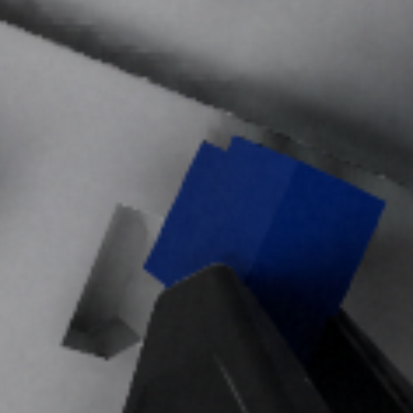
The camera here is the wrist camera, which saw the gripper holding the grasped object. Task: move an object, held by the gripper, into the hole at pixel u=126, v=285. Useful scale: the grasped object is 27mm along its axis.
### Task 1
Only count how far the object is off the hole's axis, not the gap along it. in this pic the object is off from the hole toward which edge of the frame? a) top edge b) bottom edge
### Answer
a
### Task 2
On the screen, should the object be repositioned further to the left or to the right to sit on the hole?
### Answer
It should be repositioned further to the left.
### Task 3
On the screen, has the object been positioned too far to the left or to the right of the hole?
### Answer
It has been positioned too far to the right.
